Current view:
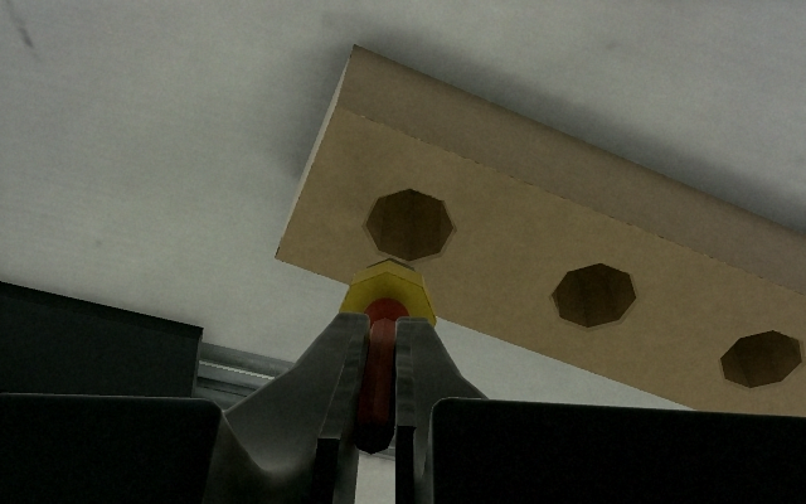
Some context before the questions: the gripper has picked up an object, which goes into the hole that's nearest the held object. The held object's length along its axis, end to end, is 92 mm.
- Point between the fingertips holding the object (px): (383, 306)
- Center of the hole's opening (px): (409, 228)
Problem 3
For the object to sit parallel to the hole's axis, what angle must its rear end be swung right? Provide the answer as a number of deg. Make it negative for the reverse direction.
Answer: 0
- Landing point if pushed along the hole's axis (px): (397, 227)
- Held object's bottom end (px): (389, 289)
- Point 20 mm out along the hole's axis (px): (405, 269)
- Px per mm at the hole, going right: 3.4
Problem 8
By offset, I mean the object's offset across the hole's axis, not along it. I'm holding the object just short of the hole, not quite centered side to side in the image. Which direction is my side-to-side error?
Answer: Leftward.
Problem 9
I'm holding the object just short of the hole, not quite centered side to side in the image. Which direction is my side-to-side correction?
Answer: Rightward.
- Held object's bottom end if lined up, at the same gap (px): (403, 290)
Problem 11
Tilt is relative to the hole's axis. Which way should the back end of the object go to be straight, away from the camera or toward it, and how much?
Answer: Away from the camera, 26 degrees.
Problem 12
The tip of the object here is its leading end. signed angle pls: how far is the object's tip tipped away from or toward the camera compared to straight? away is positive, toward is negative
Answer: +26°
